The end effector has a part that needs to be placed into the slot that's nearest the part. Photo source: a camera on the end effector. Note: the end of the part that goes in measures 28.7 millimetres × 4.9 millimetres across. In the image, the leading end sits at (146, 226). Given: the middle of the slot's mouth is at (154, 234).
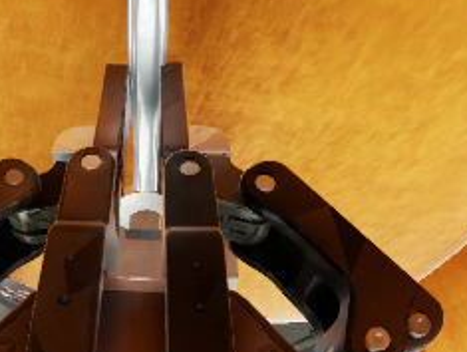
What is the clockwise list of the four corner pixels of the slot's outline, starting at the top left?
(124, 229), (184, 229), (185, 240), (124, 239)
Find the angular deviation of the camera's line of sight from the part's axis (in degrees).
34°
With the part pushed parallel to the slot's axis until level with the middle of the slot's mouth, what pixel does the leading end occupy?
(147, 252)
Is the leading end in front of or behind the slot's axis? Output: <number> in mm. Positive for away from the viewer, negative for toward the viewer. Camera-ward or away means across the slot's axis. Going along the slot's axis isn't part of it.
-9.3
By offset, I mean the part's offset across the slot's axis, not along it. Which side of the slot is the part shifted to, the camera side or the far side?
The camera side, 9.3 mm.
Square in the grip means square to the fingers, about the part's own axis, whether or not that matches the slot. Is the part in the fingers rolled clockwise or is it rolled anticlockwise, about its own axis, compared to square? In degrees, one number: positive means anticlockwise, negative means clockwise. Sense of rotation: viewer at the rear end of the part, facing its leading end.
3
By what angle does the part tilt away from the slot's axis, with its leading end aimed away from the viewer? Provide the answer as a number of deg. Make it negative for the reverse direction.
-9
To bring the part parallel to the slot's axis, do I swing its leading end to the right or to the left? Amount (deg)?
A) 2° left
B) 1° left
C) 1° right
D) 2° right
D
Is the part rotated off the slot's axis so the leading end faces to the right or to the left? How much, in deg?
left, 2°
